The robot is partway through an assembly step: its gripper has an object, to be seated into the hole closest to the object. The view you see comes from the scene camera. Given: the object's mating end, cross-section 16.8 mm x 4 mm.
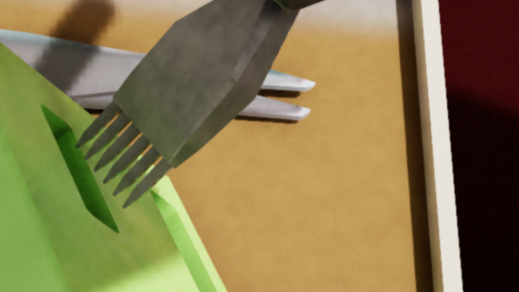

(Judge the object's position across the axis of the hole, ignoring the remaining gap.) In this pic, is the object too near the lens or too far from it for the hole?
Too near
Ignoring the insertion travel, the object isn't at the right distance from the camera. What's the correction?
Move it farther from the camera.
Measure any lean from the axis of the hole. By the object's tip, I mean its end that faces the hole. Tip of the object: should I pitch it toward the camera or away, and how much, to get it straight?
Away, 8°
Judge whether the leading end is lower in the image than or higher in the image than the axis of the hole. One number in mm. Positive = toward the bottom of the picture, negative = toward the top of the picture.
+2.6
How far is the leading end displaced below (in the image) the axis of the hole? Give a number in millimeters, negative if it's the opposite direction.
+2.6
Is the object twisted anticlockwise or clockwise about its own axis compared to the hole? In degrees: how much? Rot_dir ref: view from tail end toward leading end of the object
6° clockwise
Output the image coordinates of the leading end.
[98, 177]
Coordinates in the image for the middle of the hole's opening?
[78, 166]
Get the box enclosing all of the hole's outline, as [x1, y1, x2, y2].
[37, 100, 121, 236]
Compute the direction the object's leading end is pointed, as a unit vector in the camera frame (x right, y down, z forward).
[-0.69, 0.72, 0.12]
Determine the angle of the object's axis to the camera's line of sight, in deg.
84
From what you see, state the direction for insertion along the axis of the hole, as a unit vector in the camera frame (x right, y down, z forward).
[-0.75, 0.60, 0.27]
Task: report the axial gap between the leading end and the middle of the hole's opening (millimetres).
1.5
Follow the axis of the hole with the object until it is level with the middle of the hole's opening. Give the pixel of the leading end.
[89, 184]
